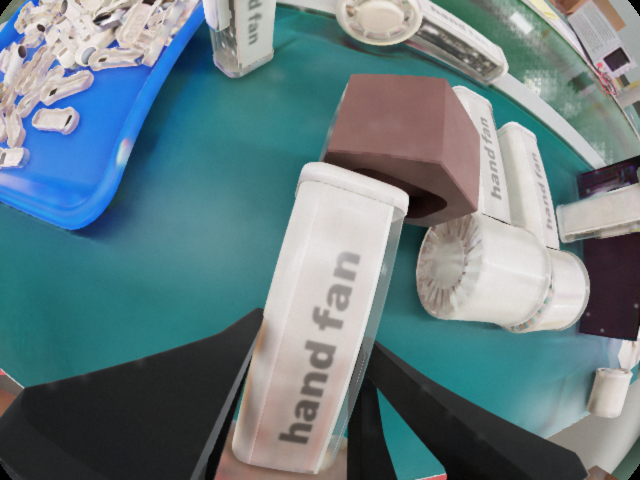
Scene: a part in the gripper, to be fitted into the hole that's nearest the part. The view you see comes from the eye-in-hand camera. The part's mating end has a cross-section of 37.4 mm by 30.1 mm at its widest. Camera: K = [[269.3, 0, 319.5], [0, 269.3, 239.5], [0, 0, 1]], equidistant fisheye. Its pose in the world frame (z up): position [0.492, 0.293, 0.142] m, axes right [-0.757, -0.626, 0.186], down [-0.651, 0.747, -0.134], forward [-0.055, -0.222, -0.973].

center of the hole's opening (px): (390, 197)
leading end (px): (351, 188)
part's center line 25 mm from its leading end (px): (334, 256)
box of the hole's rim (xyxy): [337, 168, 447, 218]
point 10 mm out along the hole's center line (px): (385, 222)
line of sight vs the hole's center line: 67 deg
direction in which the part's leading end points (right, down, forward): [0.26, -0.95, 0.16]
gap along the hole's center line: 2.3 mm
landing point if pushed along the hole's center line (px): (353, 183)

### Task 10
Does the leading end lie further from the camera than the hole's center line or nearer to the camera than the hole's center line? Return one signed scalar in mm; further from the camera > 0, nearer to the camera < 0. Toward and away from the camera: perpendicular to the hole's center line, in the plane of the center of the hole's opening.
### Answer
-4.5

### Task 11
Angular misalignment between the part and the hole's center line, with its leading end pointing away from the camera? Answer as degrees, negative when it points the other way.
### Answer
-1

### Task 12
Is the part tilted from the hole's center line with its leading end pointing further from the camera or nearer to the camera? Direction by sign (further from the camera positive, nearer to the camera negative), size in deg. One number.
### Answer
-1

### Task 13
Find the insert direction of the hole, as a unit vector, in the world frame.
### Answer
[0.41, -0.91, 0.00]

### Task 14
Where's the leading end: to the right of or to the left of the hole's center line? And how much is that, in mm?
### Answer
left, 14.5 mm

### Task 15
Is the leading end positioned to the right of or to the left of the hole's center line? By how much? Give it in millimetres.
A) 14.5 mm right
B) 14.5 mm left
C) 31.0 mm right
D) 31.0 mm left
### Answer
B

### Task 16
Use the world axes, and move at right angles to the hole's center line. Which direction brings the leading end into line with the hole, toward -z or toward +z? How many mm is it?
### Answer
-z, 0.1 mm

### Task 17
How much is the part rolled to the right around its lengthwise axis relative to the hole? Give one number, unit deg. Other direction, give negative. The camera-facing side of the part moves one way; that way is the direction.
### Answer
-1

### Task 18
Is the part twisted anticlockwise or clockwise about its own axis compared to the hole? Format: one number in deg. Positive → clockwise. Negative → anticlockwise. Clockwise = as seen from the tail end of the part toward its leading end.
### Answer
-1

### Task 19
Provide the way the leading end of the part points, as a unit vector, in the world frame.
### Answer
[0.42, -0.91, 0.02]

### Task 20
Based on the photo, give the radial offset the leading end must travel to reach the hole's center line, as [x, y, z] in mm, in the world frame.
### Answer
[-13.9, -6.2, -0.1]
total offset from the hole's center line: 15.2 mm
